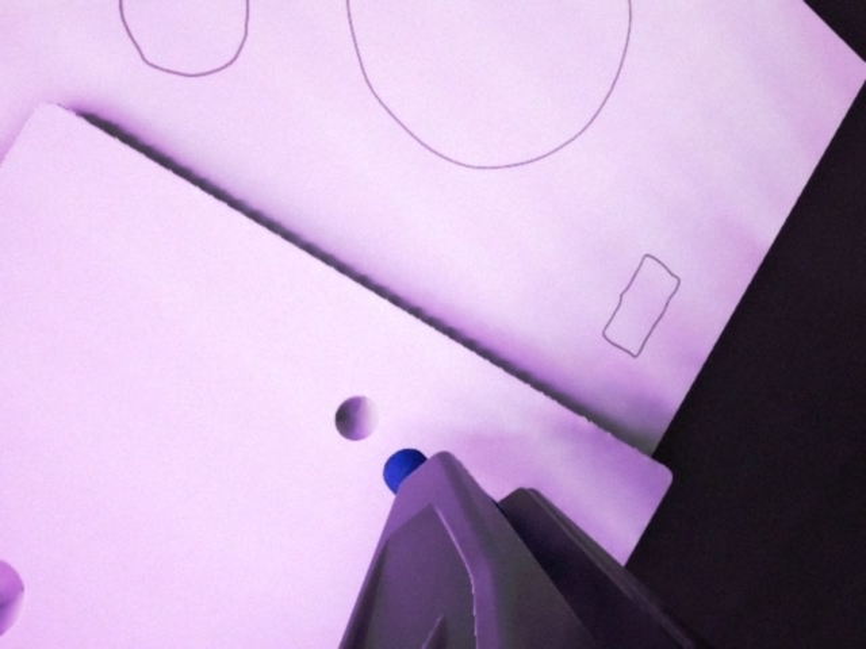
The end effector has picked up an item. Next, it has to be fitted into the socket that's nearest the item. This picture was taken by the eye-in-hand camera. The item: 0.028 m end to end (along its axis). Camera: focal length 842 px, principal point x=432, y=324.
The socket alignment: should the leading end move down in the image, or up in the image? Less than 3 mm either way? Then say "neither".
neither
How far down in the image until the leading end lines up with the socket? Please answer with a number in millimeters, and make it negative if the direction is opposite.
-1.7
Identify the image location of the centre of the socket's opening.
x=358, y=418
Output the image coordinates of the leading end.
x=404, y=469
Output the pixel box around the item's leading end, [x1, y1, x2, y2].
[382, 447, 427, 492]
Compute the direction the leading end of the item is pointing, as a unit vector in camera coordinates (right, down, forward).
[-0.34, -0.17, 0.93]
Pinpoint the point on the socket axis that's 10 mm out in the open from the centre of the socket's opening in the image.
x=372, y=432
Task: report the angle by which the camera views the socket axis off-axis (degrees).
22.0
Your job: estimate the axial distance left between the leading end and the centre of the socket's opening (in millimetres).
26.3
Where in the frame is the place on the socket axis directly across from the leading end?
x=399, y=460
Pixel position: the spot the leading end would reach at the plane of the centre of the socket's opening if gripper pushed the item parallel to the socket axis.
x=362, y=426
